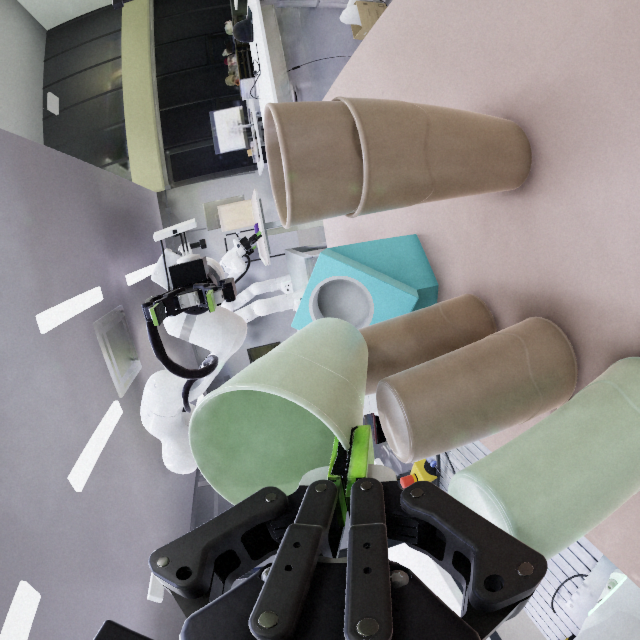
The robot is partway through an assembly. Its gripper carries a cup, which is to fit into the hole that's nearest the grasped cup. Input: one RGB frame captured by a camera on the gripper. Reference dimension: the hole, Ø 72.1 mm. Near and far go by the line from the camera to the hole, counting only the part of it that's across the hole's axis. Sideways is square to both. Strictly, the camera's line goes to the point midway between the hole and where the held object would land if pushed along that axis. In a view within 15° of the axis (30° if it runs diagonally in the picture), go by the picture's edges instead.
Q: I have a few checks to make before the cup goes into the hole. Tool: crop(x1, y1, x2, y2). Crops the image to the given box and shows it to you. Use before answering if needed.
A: crop(120, 190, 470, 540)
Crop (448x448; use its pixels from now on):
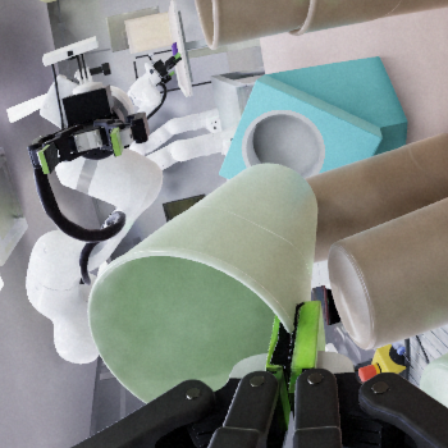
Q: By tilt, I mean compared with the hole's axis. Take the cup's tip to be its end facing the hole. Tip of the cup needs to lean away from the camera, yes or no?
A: No
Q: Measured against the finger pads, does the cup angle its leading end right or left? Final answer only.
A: Right
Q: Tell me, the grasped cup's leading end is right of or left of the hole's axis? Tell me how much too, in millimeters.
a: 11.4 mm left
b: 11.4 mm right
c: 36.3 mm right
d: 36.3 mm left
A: b
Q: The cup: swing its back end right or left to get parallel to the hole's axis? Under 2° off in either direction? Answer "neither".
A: Right
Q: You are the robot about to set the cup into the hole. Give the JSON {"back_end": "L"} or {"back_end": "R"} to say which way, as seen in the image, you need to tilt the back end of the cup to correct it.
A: {"back_end": "R"}
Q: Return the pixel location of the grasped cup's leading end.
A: [270, 207]
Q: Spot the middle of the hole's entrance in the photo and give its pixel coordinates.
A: [282, 151]
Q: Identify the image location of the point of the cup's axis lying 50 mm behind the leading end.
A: [254, 237]
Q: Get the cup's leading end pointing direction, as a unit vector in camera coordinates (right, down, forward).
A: [0.23, -0.26, 0.94]
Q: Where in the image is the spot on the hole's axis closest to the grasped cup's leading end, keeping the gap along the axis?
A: [257, 199]
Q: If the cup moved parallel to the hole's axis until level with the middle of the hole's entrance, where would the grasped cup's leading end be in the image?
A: [292, 157]
